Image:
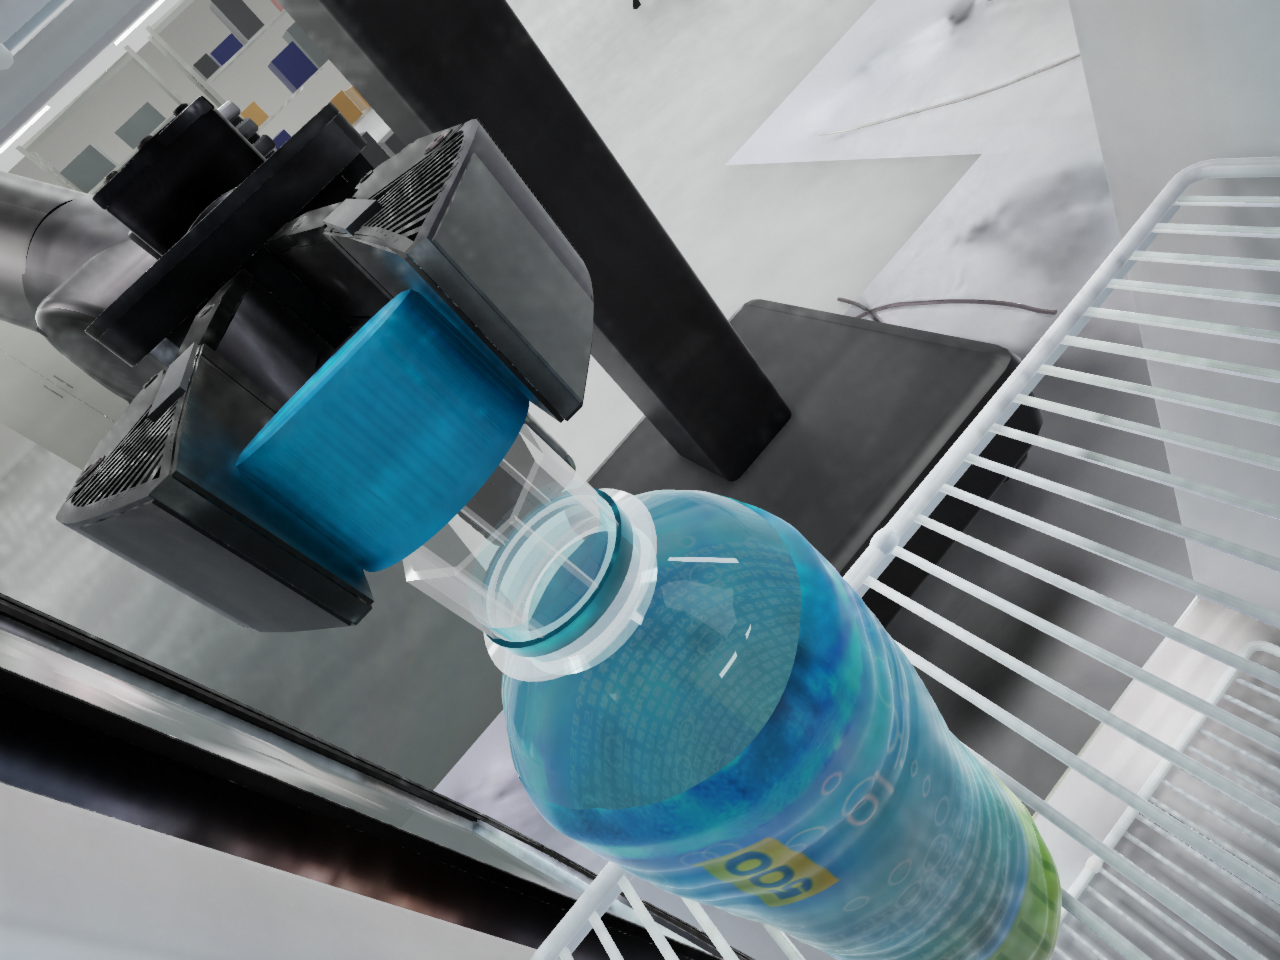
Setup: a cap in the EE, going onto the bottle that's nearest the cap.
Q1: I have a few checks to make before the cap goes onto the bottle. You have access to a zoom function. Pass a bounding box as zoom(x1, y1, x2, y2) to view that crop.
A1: zoom(290, 260, 670, 640)
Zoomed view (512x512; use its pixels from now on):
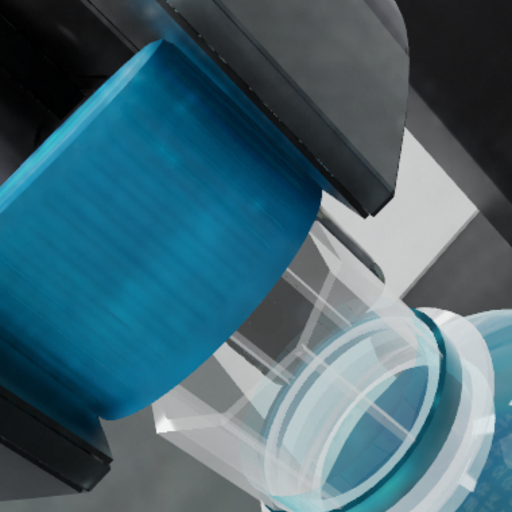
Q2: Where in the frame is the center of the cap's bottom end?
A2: (209, 292)
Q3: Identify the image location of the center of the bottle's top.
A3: (239, 322)
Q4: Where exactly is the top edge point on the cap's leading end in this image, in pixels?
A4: (316, 178)
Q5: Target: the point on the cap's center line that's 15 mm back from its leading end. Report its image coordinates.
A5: (90, 189)
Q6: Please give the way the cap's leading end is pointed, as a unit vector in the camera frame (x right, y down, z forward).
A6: [0.63, 0.65, 0.42]
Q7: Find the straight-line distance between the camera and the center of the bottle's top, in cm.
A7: 9.9 cm
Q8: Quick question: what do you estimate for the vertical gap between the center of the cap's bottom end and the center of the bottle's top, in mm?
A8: 2.8
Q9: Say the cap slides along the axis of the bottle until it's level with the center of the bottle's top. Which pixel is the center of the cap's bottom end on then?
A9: (230, 309)
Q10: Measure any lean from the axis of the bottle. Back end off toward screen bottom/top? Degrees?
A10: Toward screen top, 2.0°
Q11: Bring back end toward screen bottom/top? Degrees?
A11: Toward screen bottom, 2.0°
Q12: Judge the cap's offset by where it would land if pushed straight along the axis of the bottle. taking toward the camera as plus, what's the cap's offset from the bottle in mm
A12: -3.5 mm
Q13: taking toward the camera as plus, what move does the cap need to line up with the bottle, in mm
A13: +3.5 mm
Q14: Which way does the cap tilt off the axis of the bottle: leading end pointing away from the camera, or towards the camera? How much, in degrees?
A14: 11.0 degrees towards
